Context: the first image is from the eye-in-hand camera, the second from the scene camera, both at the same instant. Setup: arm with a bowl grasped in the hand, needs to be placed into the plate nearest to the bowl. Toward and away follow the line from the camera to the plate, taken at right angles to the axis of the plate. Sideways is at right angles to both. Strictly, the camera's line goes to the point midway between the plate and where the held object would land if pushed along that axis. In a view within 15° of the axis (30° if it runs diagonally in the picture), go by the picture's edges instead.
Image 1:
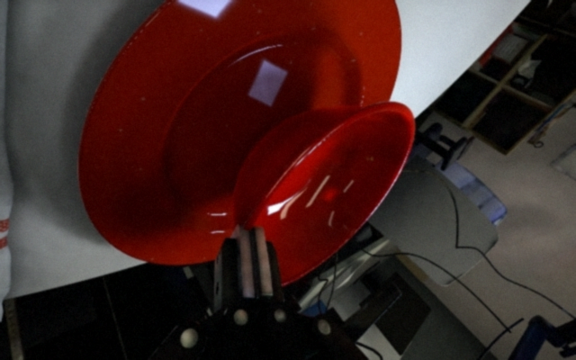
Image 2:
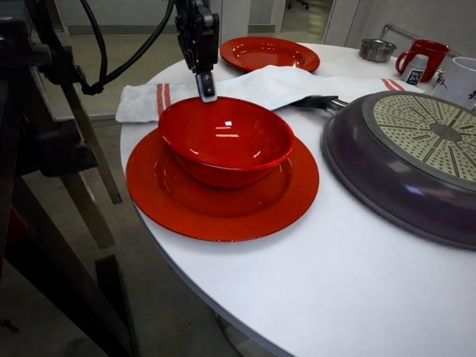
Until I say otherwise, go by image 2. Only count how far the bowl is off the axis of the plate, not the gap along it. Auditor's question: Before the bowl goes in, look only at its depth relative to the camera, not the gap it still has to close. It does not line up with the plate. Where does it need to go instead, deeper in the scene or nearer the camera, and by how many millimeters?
Deeper in the scene, 10 mm
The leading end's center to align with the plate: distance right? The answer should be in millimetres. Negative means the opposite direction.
1
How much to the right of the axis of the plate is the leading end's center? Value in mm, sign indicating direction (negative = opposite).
-1
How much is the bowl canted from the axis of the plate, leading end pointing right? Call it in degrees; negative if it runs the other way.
-5
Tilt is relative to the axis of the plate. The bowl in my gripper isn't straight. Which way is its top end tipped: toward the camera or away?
Away from the camera.
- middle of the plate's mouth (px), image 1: (279,160)
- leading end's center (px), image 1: (288,168)
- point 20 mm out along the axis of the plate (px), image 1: (294,176)
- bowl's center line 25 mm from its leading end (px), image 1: (308,186)
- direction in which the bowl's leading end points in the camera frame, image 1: [-0.61, -0.59, 0.53]
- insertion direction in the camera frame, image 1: [-0.58, -0.66, 0.47]
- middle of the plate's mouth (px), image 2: (224,160)
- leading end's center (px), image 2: (223,162)
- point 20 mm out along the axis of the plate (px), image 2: (224,149)
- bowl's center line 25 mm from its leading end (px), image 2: (225,147)
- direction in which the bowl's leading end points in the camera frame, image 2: [-0.16, 0.75, 0.65]
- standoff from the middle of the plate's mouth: 5 mm
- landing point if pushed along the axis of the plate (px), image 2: (222,165)
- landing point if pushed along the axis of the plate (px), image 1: (285,164)
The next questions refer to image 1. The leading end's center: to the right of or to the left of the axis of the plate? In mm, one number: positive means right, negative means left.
1
